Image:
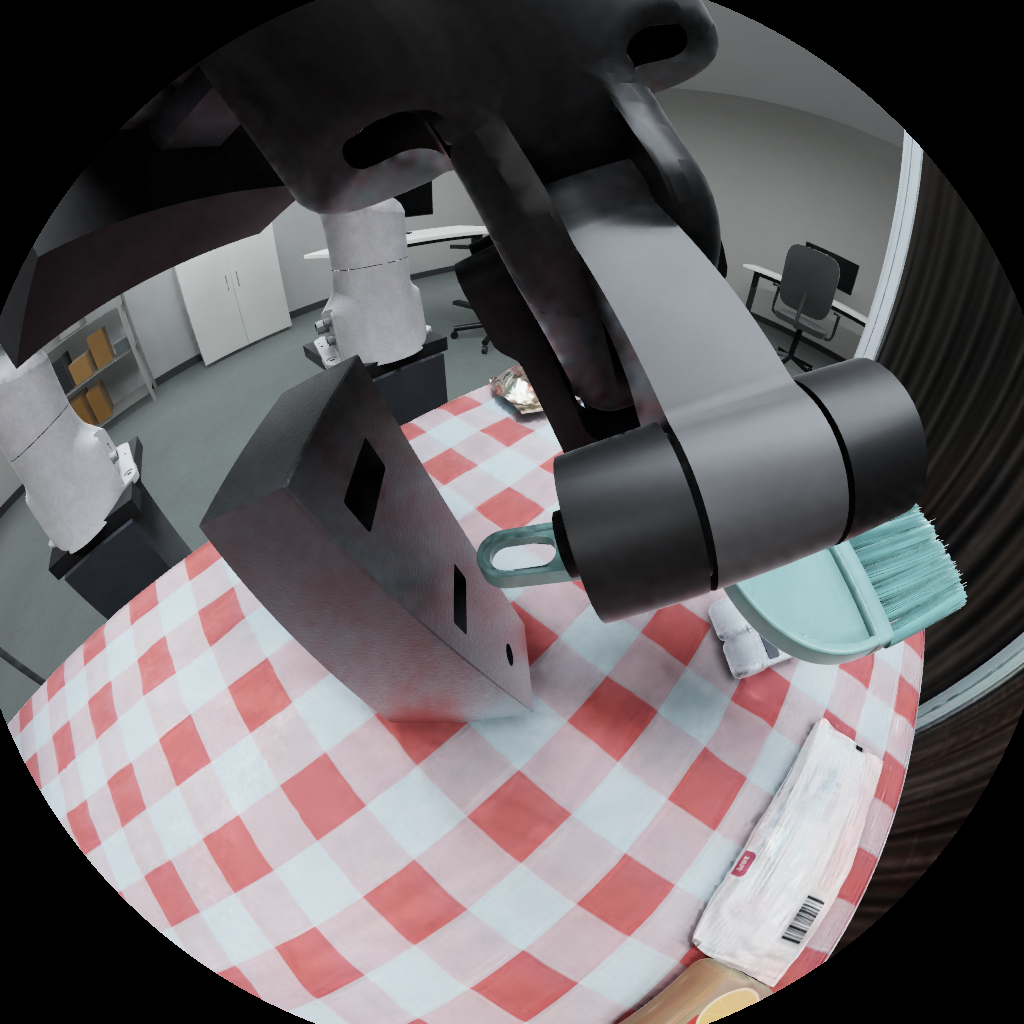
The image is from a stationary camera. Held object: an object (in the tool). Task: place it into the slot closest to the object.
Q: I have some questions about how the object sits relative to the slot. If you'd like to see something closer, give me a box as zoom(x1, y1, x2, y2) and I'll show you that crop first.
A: zoom(410, 430, 630, 650)
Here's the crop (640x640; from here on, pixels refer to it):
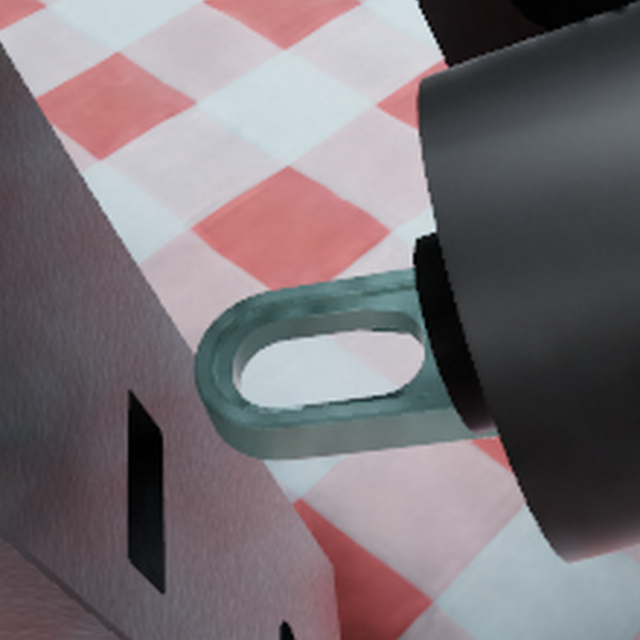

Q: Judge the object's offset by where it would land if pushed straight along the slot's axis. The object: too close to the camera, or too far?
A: Too close

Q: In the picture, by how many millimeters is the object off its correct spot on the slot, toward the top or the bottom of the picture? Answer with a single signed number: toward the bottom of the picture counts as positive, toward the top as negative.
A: -11.2 mm

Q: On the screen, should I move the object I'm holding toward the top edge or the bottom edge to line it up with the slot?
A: bottom

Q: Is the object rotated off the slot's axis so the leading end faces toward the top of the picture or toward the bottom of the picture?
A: up

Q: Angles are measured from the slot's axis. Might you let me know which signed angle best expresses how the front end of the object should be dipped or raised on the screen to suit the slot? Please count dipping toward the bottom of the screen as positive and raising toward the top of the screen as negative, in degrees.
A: +6.3°

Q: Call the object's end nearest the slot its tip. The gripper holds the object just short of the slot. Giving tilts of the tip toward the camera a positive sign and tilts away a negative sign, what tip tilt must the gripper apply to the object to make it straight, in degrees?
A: -3.4°

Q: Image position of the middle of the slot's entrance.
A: (146,491)

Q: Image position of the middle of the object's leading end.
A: (200,383)

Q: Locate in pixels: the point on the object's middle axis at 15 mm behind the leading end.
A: (326,368)

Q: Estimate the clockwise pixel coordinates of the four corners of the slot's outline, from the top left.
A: (128,386), (163,432), (165,597), (127,559)

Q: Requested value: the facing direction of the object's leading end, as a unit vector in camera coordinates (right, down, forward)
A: [-0.98, 0.14, 0.12]

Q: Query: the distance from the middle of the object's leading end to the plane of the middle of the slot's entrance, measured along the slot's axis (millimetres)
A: 10.3 mm

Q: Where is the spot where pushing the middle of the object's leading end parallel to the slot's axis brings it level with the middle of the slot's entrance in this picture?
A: (120,402)
